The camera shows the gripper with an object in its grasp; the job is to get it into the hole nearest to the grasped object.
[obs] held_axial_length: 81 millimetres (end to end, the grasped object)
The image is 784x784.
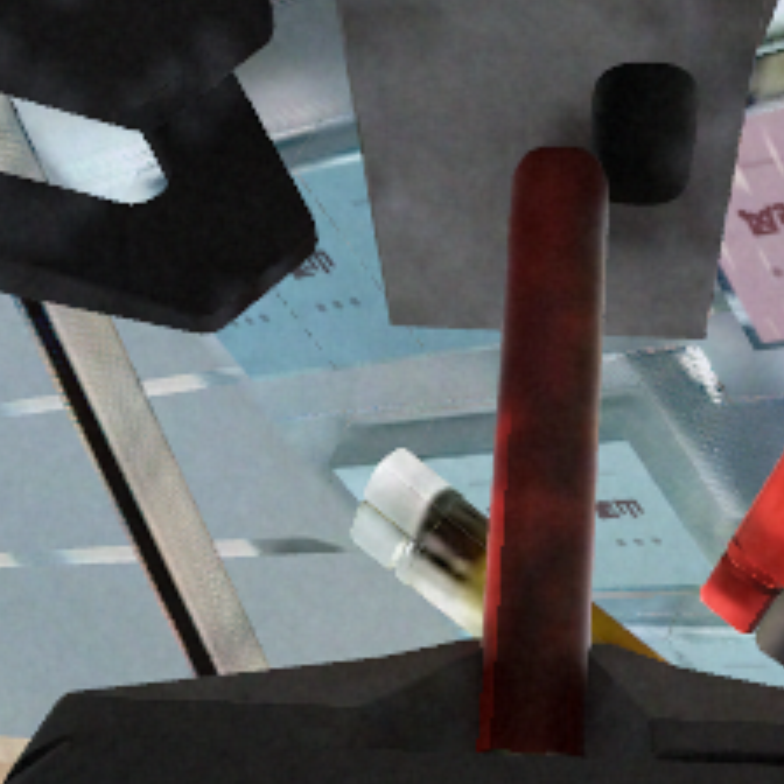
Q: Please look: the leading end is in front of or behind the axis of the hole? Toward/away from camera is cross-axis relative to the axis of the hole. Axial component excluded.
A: behind
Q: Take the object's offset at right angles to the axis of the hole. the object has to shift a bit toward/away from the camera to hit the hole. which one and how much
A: toward, 6.0 mm
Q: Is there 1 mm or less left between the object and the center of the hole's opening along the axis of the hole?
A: no
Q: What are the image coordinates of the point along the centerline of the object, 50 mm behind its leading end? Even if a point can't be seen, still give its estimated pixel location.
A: (537, 638)
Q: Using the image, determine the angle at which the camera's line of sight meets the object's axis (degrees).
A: 56 degrees
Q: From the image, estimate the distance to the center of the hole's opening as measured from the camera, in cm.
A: 18.1 cm
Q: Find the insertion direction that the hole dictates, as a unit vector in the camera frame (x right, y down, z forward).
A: [0.10, -0.93, 0.35]
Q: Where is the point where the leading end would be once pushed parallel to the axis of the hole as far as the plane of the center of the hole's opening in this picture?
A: (562, 170)
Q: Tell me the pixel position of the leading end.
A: (560, 204)
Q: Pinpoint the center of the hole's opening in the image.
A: (642, 138)
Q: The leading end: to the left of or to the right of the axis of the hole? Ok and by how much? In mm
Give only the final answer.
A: left, 8.3 mm
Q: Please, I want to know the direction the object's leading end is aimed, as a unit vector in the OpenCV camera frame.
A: [0.08, -0.94, 0.34]
